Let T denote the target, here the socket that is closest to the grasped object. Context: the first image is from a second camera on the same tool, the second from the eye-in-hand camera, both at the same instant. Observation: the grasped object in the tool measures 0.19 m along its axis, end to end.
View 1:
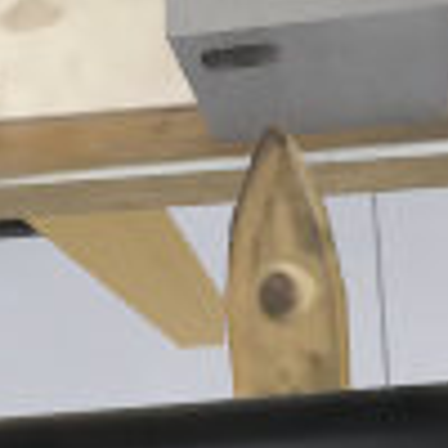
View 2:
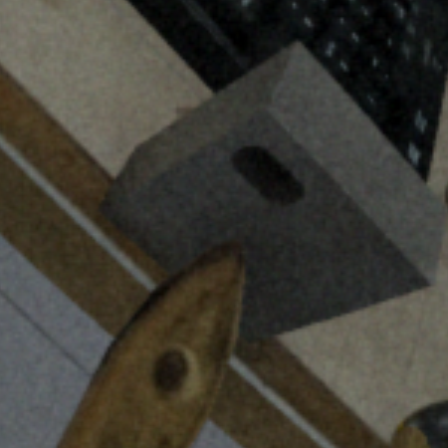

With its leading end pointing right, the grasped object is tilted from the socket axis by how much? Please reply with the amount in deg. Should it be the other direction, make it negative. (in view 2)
2.6
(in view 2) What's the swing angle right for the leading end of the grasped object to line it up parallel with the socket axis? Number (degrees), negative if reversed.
-2.6
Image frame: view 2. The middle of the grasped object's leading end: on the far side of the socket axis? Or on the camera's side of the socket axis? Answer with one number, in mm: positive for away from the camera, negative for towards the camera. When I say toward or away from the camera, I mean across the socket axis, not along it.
10
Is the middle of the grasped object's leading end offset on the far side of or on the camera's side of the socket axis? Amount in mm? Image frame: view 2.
10 mm to the far side
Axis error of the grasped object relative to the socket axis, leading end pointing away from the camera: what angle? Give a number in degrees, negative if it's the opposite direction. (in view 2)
-3.3
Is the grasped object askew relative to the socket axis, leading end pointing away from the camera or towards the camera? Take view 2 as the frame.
towards
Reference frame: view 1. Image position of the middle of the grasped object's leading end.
(273, 126)
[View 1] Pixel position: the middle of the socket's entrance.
(242, 57)
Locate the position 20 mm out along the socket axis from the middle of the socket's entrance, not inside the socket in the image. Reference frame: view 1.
(249, 152)
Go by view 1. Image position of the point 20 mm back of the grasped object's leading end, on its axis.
(281, 226)
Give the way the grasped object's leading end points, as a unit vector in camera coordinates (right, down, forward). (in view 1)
[-0.07, -0.92, 0.38]
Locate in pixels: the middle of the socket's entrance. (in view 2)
(267, 176)
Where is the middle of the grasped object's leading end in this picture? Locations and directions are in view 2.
(233, 244)
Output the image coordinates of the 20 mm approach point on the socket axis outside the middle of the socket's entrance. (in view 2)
(237, 247)
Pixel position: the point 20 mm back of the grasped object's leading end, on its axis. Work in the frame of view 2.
(194, 321)
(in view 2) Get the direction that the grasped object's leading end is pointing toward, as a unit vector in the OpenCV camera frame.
[0.42, -0.66, 0.62]
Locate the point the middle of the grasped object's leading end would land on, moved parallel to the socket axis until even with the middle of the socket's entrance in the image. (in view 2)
(250, 204)
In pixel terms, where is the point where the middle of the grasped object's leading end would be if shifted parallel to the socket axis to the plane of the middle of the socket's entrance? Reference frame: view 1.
(268, 74)
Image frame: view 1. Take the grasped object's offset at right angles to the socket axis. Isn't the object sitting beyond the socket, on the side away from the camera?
Yes
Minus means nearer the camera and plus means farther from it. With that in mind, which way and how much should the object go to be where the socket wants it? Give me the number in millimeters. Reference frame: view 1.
-9 mm
